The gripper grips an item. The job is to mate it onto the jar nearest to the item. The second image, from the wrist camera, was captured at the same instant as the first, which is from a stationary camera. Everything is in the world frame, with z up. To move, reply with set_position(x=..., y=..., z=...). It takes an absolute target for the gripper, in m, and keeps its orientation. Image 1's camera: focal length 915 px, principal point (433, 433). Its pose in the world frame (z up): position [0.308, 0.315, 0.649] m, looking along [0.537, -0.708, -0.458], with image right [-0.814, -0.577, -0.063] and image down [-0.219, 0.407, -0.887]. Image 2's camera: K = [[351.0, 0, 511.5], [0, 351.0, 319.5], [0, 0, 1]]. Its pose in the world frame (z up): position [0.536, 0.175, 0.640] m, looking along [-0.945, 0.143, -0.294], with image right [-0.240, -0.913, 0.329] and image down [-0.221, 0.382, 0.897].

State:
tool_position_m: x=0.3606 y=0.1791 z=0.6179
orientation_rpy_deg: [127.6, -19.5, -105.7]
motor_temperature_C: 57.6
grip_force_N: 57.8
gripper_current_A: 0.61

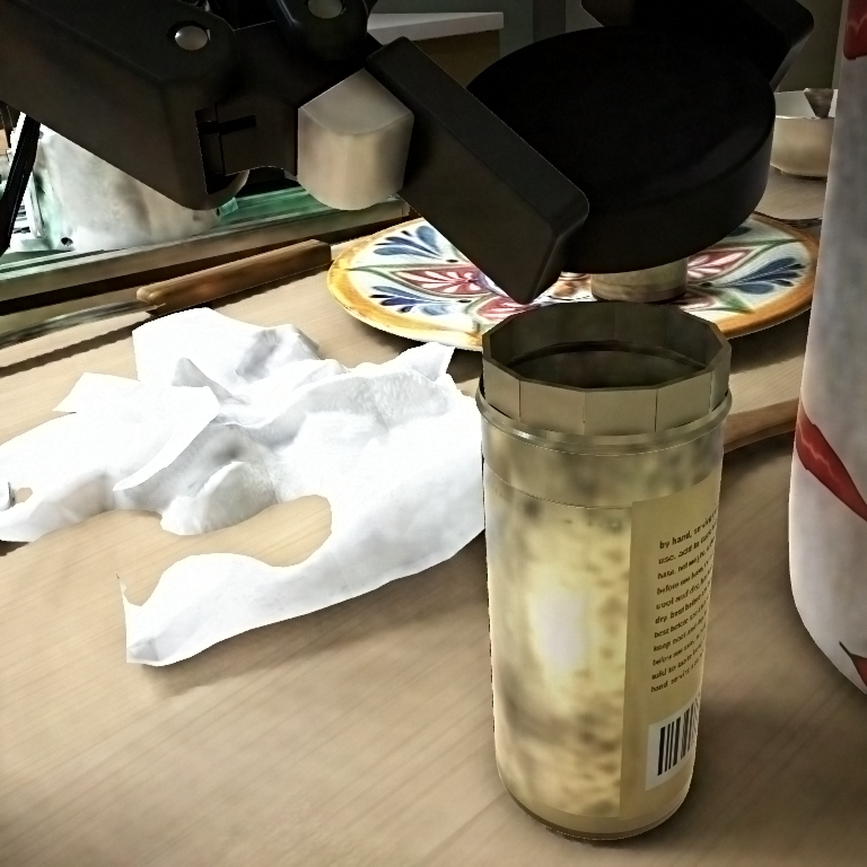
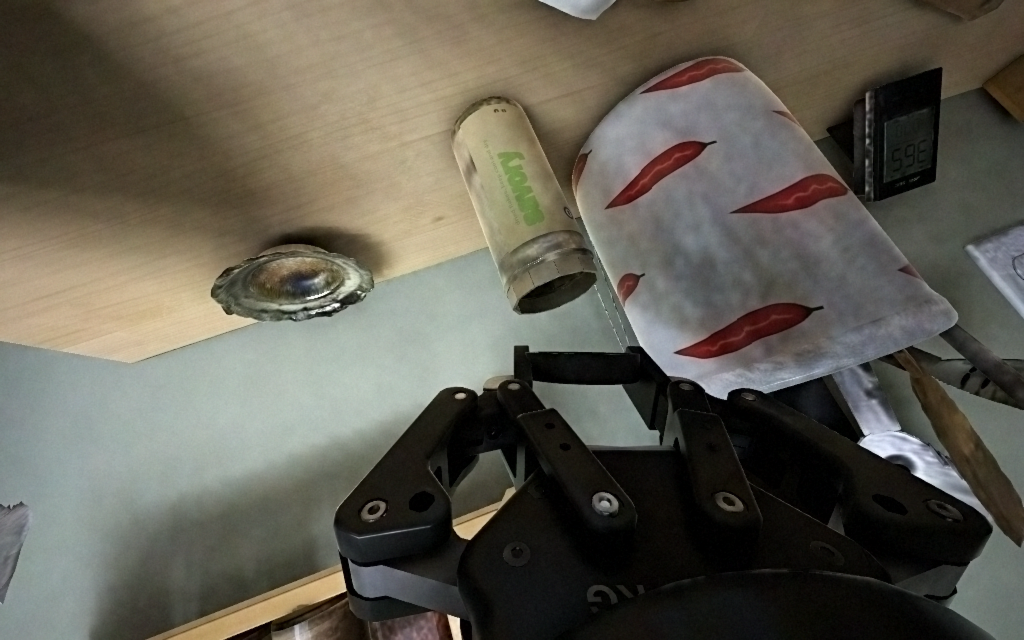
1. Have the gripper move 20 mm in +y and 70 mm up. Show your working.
Now at x=0.3606 y=0.1791 z=0.6179
Move by x=0.0000 y=0.0200 z=0.0700
x: 0.3606 + 0.0000 = 0.3606
y: 0.1791 + 0.0200 = 0.1991
z: 0.6179 + 0.0700 = 0.6879
Answer: set_position(x=0.3606, y=0.1991, z=0.6879)
